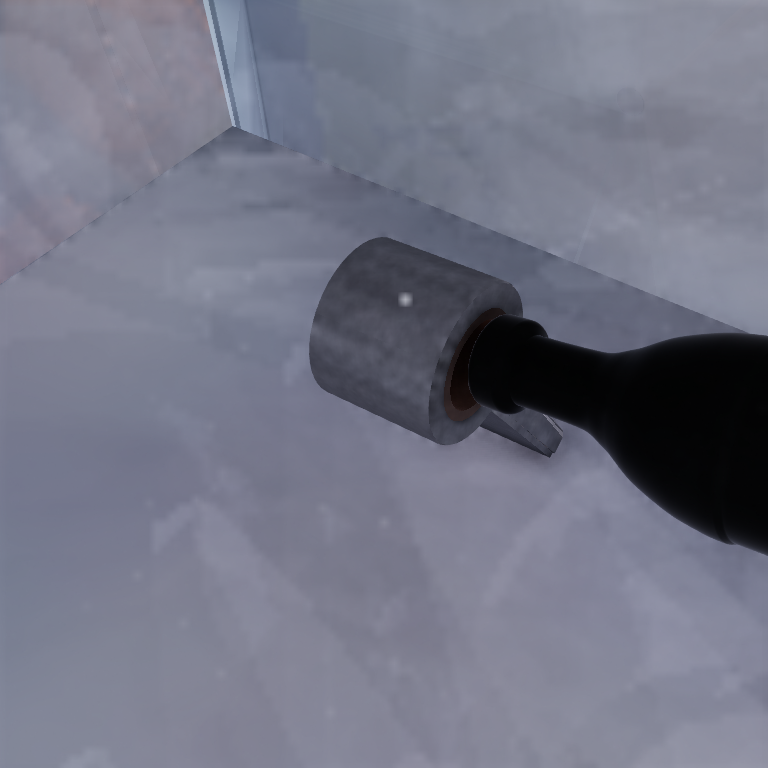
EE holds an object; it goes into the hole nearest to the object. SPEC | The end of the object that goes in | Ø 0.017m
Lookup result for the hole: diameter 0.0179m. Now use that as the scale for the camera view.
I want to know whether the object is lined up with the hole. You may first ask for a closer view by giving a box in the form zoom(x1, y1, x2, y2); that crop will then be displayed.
zoom(308, 160, 768, 620)
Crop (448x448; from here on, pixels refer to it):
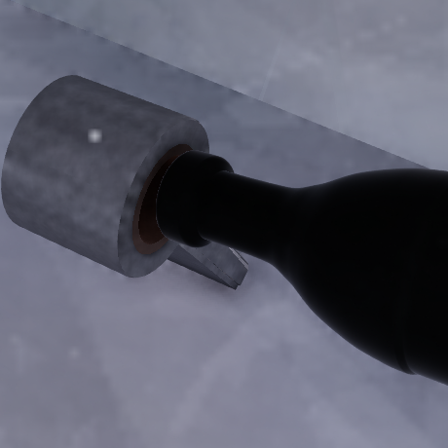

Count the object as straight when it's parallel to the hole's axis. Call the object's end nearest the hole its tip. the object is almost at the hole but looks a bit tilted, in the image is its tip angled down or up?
its tip is angled down.

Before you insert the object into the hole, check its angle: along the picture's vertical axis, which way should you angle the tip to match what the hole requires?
Up

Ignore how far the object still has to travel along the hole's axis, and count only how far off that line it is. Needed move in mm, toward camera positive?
-4.0 mm

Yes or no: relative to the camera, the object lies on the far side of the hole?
No

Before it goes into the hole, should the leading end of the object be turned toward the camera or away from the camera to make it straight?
toward

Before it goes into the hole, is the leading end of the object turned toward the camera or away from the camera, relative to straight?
away

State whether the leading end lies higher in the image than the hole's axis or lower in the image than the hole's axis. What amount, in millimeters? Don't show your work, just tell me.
Higher, 2.0 mm
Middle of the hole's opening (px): (165, 199)
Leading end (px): (180, 194)
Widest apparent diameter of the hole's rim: 96 px
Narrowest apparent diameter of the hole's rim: 40 px
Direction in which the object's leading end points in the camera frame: [-0.75, -0.27, 0.61]
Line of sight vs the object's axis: 57°
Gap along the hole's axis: 4.2 mm
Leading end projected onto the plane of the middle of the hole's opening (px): (161, 186)
